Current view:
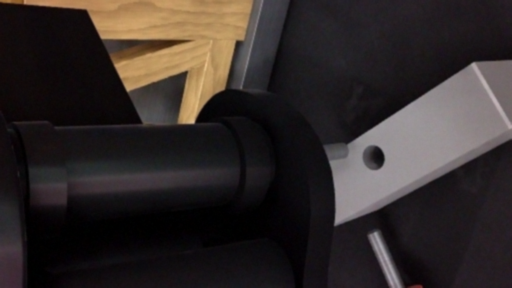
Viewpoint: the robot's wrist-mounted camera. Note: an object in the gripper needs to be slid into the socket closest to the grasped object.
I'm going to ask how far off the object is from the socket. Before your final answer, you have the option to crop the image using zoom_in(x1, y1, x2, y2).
zoom_in(290, 100, 390, 200)
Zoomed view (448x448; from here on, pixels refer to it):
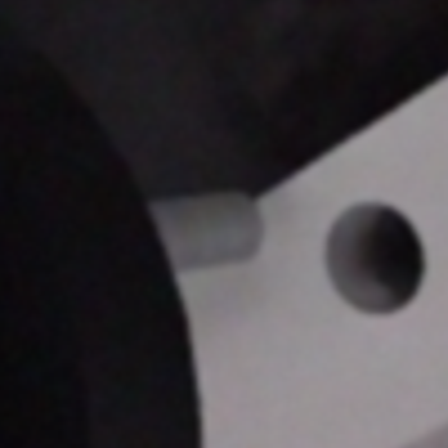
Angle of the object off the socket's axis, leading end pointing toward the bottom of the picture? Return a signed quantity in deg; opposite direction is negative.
3
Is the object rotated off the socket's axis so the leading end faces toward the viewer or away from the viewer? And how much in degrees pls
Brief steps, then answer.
Leading end at (245, 226)
10 mm back along its center line: (133, 242)
If it were straight, that would be at (151, 247)
The difference has a component of 16.8 px away from the viewer
At about 13.54 px/mm, that's 16.8 / 13.54 = 1.2 mm
Its rear end leans asin(1.2 / 10) = 7° that way, so its leading end points toward the viewer
Answer: Toward, 7 degrees
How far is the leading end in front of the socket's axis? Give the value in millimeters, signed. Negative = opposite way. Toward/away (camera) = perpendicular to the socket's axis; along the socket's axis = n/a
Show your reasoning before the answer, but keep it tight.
Leading end at (245, 226), socket at (373, 258)
Gap along the axis ≈ 2.0 mm
Pushed straight in, it lands at (263, 222)
Its miss has a component of 98.2 px away from the viewer
Scale that way ≈ 13.76 px/mm
Offset = 98.2 / 13.76 = 7.1 mm
Answer: -7.1
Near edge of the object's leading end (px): (272, 219)
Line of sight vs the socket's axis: 32 degrees
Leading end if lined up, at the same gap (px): (356, 263)
